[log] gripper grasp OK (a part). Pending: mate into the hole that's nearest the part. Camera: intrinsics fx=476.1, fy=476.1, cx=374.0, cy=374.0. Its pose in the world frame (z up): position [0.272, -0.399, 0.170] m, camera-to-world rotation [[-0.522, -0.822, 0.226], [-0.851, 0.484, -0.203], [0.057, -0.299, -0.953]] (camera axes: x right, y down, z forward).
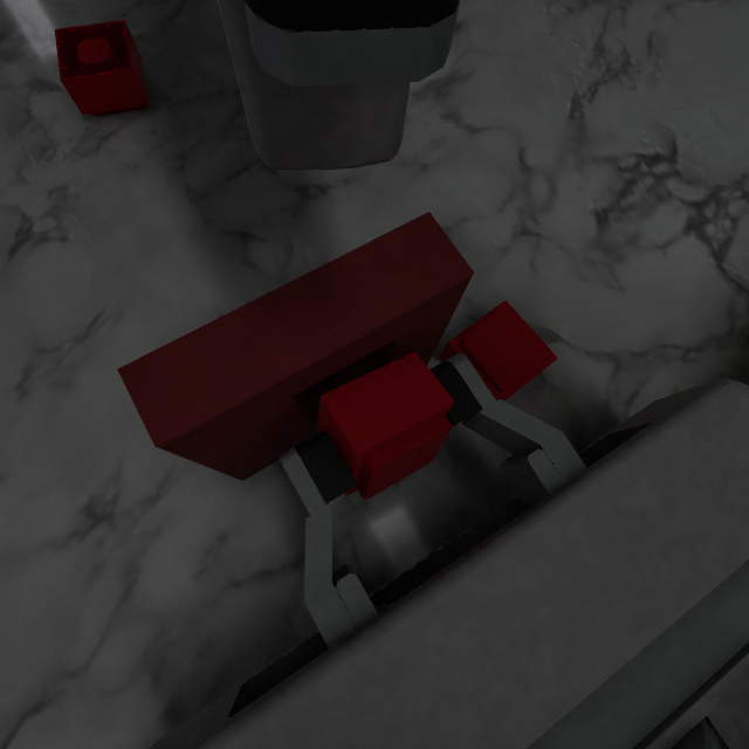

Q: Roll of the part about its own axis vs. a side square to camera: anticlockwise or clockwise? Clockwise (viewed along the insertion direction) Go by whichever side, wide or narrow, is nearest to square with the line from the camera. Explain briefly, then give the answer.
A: Across its leading end, its midline runs from (317, 422) to (405, 379)
Square to the camera, that would run from (320, 430) to (405, 370)
So it's rolled about 22° clockwise
So: clockwise
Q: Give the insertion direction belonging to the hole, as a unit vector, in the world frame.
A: [1.00, 0.00, 0.00]
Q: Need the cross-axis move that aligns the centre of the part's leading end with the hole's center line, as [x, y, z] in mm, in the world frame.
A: [0.0, 1.7, 1.1]
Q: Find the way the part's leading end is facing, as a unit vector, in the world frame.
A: [0.98, 0.02, -0.19]
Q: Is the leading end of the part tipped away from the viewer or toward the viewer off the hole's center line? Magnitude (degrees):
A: away, 11°
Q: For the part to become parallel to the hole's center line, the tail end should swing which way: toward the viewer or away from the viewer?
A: away
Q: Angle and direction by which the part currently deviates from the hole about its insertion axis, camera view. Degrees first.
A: 13° clockwise
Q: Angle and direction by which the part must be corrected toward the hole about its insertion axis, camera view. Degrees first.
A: 13° counterclockwise
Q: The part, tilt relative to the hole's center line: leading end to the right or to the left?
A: left
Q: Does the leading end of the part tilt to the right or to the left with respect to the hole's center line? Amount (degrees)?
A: left, 3°
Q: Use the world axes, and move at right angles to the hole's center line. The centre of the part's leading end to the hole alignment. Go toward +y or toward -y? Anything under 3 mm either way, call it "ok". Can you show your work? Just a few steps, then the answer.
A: Move to the right ≈ -1.5 mm, along [0.00, -0.99, 0.15]
Move away from the viewer ≈ -1.3 mm, along [0.00, -0.15, -0.99]
y: -1.5 × -0.99 + -1.3 × -0.15 = 1.7 mm
So: ok
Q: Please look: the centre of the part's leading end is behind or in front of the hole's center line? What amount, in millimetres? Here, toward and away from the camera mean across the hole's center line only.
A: behind, 1.3 mm
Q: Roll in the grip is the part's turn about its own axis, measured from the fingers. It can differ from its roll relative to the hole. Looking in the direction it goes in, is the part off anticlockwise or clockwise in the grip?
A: clockwise
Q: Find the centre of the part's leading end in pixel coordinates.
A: (363, 400)
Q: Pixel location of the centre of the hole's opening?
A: (346, 383)
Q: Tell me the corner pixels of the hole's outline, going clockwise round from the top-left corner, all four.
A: (293, 395), (396, 338), (387, 373), (304, 420)
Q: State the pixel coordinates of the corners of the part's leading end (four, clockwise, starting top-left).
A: (319, 395), (415, 350), (396, 404), (315, 445)
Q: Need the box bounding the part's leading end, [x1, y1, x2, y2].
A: [315, 350, 415, 445]
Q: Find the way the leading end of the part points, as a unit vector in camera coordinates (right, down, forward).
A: [-0.54, -0.74, 0.40]
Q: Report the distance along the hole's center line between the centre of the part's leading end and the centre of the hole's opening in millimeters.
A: 7.0 mm
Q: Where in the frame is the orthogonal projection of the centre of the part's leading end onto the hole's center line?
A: (358, 402)
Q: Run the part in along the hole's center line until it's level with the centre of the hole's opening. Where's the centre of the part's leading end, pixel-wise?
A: (351, 381)
